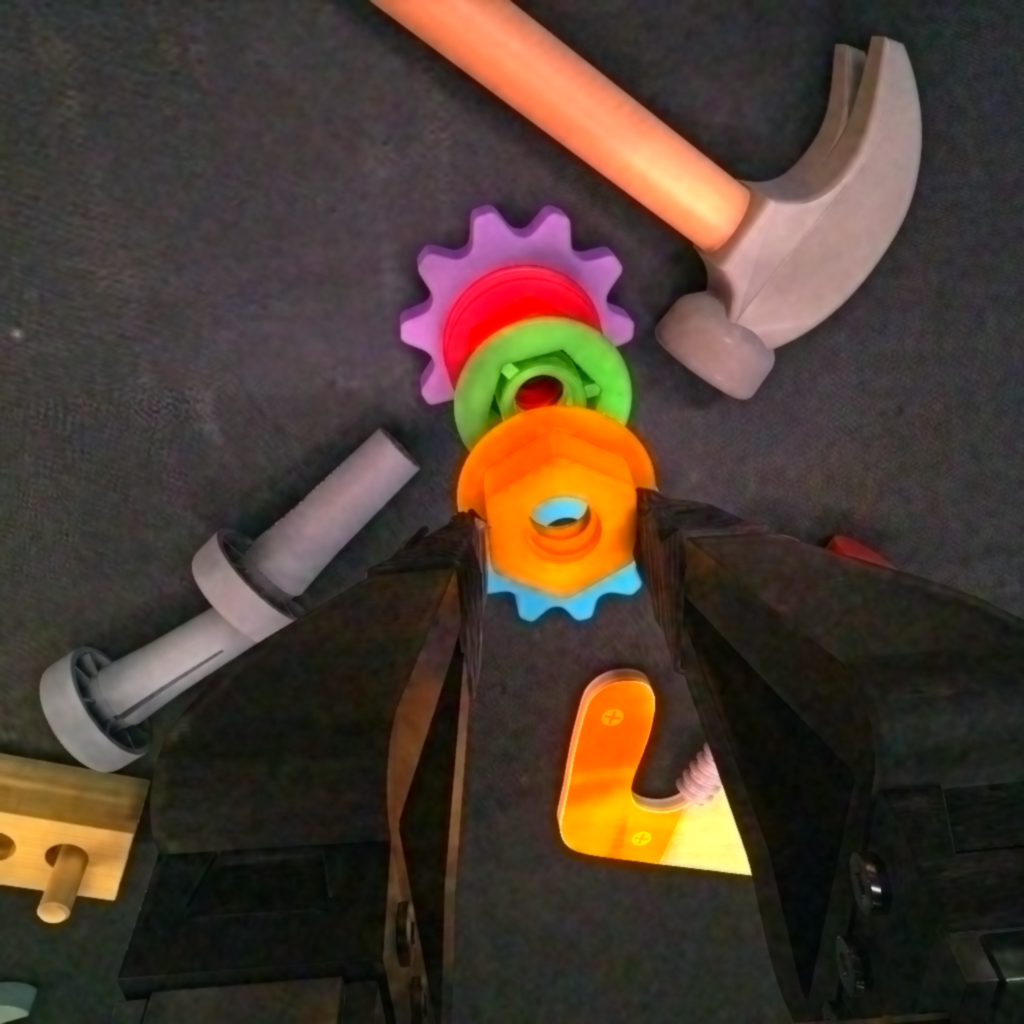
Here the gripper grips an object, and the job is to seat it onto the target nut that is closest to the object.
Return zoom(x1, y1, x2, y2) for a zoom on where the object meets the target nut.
zoom(340, 260, 780, 700)
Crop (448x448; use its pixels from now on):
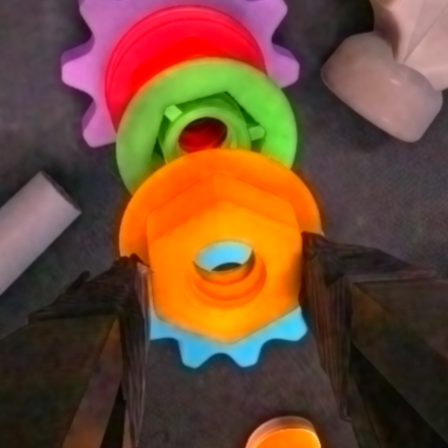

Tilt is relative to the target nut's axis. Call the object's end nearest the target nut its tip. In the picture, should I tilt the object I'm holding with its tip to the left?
Yes

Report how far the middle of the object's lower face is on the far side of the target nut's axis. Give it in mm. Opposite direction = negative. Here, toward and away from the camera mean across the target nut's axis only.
6.3

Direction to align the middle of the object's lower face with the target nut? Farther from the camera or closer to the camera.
Closer

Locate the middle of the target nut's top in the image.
(208, 148)

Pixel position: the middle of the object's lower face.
(220, 238)

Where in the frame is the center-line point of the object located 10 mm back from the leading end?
(225, 269)

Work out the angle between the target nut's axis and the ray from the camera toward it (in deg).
25 deg

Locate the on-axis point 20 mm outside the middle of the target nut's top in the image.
(225, 195)

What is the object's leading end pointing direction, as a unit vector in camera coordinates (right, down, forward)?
[-0.04, -0.52, 0.86]

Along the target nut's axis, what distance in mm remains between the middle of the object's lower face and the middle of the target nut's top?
22.2 mm
